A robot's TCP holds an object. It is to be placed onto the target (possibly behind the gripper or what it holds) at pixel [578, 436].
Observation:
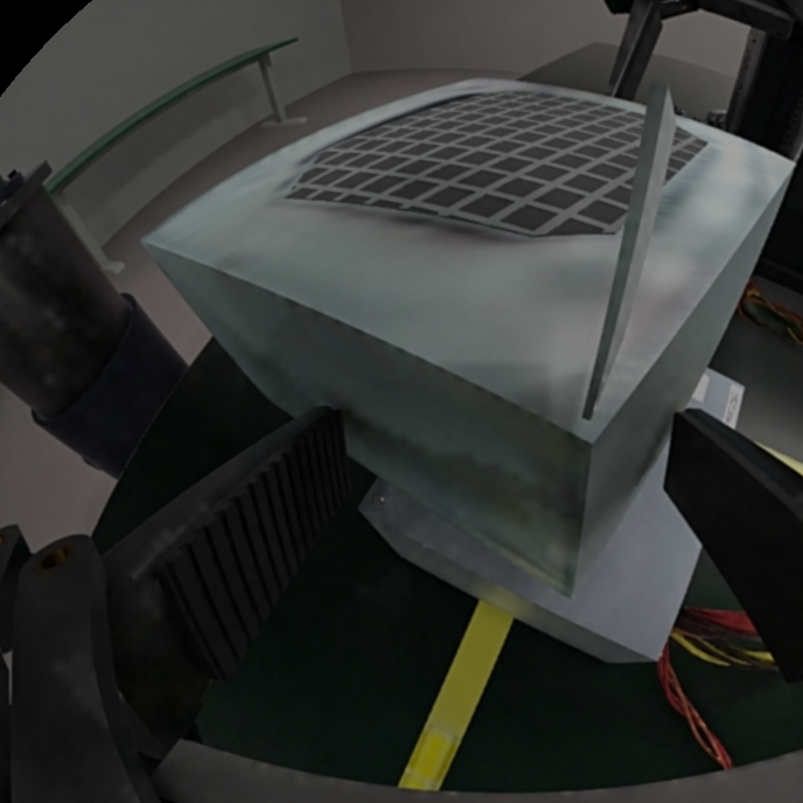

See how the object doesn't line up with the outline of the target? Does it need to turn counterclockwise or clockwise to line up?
counterclockwise

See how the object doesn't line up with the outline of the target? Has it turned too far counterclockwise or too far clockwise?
clockwise

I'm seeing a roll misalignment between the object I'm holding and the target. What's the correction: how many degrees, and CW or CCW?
6° CCW

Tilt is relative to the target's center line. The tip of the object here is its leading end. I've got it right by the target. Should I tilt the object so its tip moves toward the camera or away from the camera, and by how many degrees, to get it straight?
Tip away from the camera, 4°

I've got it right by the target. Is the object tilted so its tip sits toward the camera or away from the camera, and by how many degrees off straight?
Tip toward the camera, 4°

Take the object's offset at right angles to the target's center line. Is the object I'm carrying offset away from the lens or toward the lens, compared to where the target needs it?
It's offset away from the lens.

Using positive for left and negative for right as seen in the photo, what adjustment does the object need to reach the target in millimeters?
-33.8 mm

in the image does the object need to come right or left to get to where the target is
right
